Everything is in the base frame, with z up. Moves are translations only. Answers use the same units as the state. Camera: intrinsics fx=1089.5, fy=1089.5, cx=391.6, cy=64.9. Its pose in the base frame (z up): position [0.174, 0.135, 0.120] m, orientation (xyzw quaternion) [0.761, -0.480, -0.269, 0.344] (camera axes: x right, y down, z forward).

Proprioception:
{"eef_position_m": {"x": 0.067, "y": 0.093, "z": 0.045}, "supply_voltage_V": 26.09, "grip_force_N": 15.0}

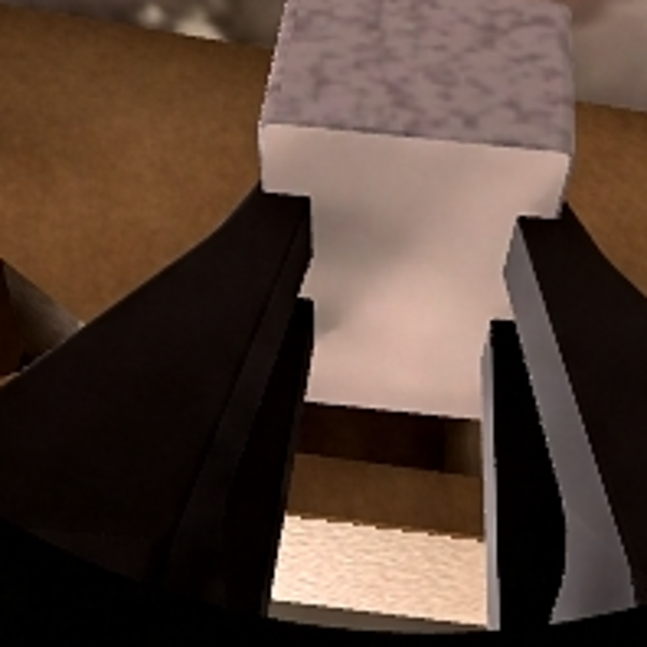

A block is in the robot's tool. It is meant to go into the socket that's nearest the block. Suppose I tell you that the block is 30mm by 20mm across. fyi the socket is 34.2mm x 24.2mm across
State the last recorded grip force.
15.0 N
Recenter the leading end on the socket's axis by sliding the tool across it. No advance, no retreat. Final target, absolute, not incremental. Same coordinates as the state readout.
{"x": 0.067, "y": 0.093, "z": 0.045}
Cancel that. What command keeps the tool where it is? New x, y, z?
{"x": 0.067, "y": 0.093, "z": 0.045}
